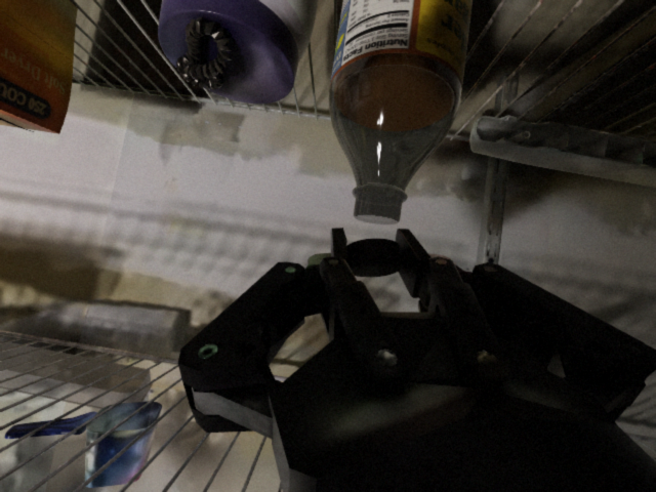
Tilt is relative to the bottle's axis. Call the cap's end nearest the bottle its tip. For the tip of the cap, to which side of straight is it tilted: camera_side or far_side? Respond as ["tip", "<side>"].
["tip", "far_side"]

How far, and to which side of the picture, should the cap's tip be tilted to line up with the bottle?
12° to the right
